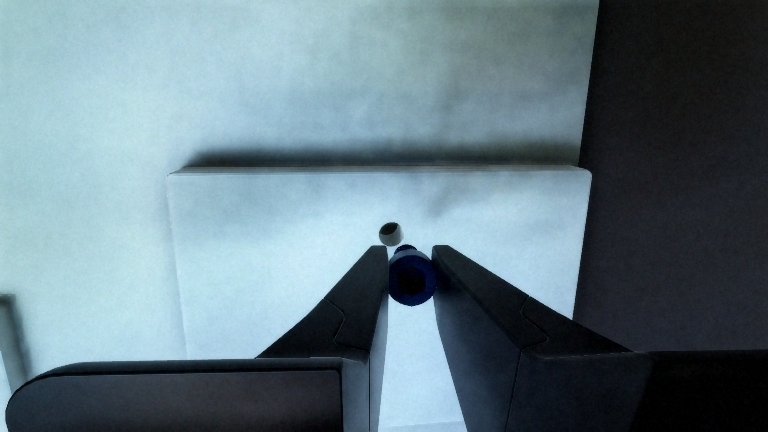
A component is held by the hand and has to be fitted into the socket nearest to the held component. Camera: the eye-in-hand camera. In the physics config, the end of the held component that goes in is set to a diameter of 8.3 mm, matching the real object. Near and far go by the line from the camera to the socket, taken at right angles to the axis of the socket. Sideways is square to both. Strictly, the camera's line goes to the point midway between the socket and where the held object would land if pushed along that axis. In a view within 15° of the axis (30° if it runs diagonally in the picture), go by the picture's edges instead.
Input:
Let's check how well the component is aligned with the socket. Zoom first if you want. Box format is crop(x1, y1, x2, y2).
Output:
crop(350, 200, 490, 340)
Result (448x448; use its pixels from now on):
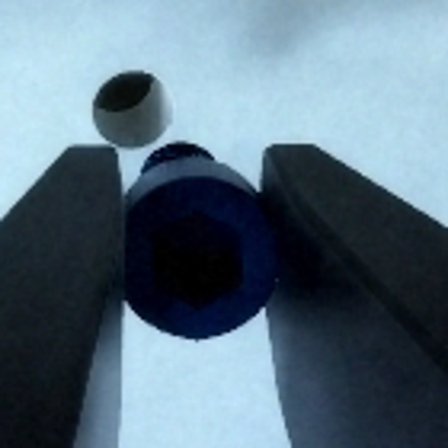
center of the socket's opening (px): [133, 110]
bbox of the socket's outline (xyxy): [93, 71, 172, 148]
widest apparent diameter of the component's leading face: 86 px
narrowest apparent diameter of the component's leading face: 83 px
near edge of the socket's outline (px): [115, 75]
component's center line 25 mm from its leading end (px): [194, 248]
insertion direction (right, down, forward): [-0.13, -0.25, 0.96]
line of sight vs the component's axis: 12°
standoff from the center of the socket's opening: 20.7 mm
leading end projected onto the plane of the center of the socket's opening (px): [147, 119]
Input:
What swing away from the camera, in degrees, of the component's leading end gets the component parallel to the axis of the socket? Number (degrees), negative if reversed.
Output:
-11
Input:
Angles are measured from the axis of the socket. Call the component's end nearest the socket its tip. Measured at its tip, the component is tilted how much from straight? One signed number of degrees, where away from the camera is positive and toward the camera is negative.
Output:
+11°
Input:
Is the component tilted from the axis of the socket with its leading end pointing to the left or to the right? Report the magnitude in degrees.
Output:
right, 3°
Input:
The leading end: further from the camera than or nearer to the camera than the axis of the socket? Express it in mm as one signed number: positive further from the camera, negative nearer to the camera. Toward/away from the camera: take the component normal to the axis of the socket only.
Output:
1.7
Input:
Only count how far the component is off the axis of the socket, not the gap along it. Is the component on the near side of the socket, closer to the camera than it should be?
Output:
No
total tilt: 11°
